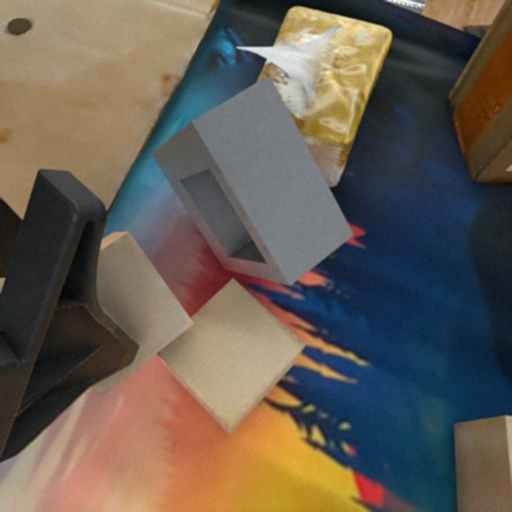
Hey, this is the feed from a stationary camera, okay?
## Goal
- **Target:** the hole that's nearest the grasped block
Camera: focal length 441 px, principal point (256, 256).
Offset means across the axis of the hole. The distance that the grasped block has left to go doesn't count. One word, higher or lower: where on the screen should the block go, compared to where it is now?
higher

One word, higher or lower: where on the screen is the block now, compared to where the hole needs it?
lower

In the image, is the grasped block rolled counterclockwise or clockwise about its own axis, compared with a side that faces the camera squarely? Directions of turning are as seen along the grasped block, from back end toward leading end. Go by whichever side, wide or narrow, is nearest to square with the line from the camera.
Clockwise

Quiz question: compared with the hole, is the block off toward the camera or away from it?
Away from it

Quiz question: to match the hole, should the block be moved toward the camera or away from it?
Toward it

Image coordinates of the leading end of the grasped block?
(151, 274)

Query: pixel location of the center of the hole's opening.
(220, 218)

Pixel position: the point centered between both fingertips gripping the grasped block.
(91, 305)

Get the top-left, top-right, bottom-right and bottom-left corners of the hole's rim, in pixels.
(179, 179), (209, 168), (267, 264), (228, 256)

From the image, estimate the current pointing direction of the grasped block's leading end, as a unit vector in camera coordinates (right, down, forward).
[0.75, -0.58, 0.32]

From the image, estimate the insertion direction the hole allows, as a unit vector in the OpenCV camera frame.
[0.76, -0.57, 0.30]

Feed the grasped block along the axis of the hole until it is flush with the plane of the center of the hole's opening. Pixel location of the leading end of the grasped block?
(221, 225)

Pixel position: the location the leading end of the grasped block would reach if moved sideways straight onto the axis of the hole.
(148, 268)
